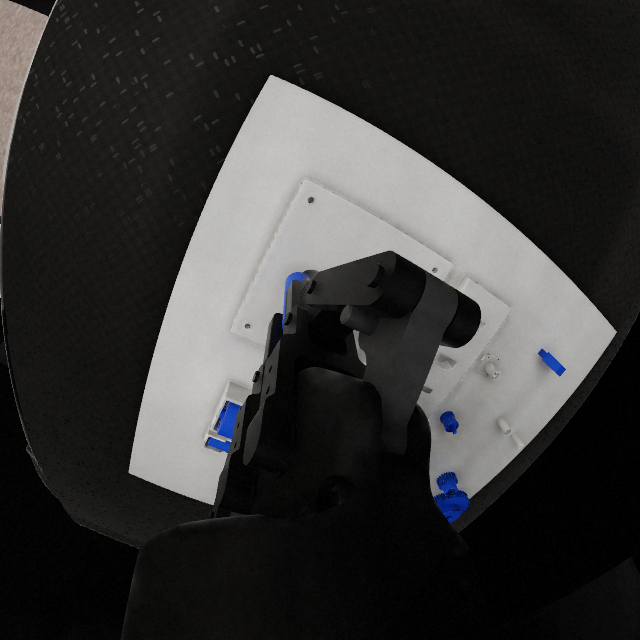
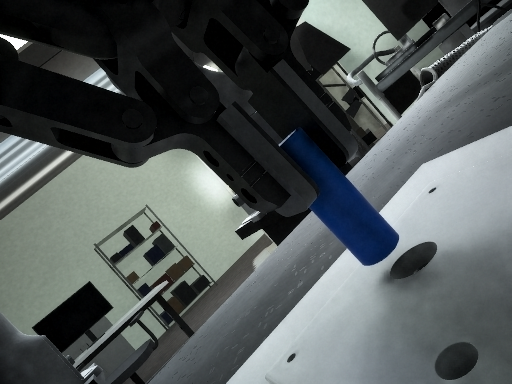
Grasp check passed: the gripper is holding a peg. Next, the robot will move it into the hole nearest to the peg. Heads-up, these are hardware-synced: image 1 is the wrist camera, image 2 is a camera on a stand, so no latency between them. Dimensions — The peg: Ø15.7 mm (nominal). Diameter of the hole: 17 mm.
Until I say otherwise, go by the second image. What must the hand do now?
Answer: Tilt the peg's back end 4° away from the camera, pivoting on its leading end. Move the peg 5.7 mm right and 5.8 mm toward the camera. Then push it straight in.
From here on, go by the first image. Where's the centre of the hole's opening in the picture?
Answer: (311, 283)
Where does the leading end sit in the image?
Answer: (298, 283)
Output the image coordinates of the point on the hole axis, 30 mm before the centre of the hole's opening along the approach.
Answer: (312, 301)
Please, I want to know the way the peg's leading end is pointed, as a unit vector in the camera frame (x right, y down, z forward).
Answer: [-0.07, -0.50, 0.86]
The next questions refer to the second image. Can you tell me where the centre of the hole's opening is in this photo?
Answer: (412, 259)
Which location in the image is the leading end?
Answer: (380, 249)
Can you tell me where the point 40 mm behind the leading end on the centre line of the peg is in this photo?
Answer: (300, 163)
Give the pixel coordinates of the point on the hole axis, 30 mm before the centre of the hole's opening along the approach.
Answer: (351, 189)
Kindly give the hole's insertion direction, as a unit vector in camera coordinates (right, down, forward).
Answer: [0.66, 0.75, 0.02]
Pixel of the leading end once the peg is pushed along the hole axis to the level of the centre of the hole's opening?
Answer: (393, 264)
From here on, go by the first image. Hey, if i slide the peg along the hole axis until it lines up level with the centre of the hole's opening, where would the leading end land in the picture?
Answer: (298, 280)
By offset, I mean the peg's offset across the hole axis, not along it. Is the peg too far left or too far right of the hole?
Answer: left
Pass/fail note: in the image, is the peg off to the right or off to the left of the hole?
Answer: Off to the left
